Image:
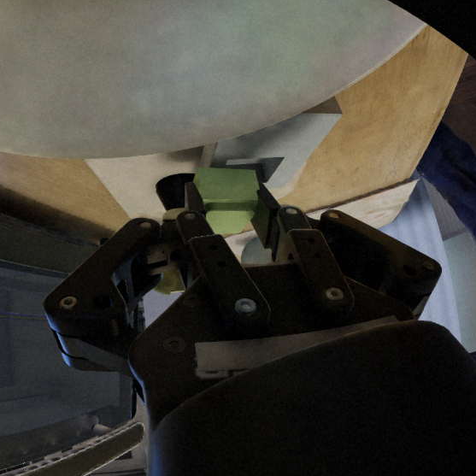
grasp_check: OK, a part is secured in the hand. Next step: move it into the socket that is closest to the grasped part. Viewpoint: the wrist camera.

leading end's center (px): (219, 185)
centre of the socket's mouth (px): (249, 172)
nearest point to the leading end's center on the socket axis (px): (251, 181)

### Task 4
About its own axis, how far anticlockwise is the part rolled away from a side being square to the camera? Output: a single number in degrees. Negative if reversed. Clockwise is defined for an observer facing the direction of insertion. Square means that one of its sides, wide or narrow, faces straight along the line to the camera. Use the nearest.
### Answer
-21.1

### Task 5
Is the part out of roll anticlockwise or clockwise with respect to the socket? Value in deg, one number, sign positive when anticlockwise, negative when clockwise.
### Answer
-6.8

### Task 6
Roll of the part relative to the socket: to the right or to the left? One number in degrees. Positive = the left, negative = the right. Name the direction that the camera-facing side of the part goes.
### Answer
-6.8

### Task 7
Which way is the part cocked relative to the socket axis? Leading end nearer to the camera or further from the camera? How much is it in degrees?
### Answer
further, 9.8 degrees

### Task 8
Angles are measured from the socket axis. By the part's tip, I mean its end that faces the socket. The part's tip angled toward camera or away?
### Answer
away

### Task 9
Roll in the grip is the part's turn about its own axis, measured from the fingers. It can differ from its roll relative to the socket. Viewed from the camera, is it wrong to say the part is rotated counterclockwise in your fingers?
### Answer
Yes

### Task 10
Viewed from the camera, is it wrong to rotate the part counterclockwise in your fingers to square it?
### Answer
No
